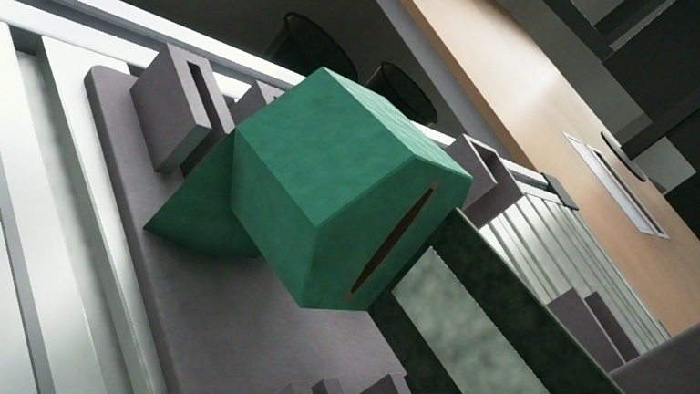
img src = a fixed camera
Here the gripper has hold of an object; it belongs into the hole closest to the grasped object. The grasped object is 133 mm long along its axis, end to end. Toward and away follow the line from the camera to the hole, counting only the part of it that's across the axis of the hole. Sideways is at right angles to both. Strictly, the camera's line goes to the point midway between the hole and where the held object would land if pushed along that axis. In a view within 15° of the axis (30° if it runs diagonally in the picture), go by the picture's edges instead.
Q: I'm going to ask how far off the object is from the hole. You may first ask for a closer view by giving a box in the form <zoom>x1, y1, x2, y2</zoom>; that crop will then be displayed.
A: <zoom>260, 24, 630, 394</zoom>
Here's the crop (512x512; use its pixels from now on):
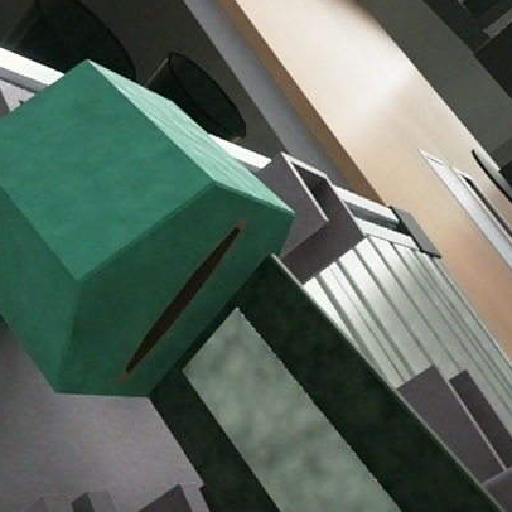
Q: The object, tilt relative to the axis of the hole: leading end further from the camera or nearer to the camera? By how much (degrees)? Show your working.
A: If it were straight, the object would be seen about 63° from end-on
It's seen about 59° from end-on
Its back end leans 63 - 59 = 4° nearer to the camera, so its leading end points further from the camera
So: 4 deg further
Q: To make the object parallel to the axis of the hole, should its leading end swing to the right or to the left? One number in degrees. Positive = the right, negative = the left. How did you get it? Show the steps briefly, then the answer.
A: Leading end at x=208, y=327
30 mm back along its center line: x=324, y=478
If it were straight, that would be at x=338, y=472
The difference has a component of 14.8 px to the left
At about 7.27 px/mm, that's 14.8 / 7.27 = 2.0 mm
Its back end leans asin(2.0 / 30) = 4° that way, so its leading end points to the right
So: -4
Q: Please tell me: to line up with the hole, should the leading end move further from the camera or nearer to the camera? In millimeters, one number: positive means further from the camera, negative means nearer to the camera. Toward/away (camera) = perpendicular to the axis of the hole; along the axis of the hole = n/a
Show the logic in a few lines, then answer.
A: Leading end at x=208, y=327, hole at x=179, y=303
Gap along the axis ≈ 8.5 mm
Pushed straight in, it lands at x=178, y=293
Its miss has a component of 8.8 px nearer to the camera
Scale that way ≈ 3.03 px/mm
Offset = 8.8 / 3.03 = 2.9 mm
So: +2.9
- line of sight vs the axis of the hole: 60 deg
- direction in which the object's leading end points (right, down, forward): [-0.46, -0.62, 0.63]
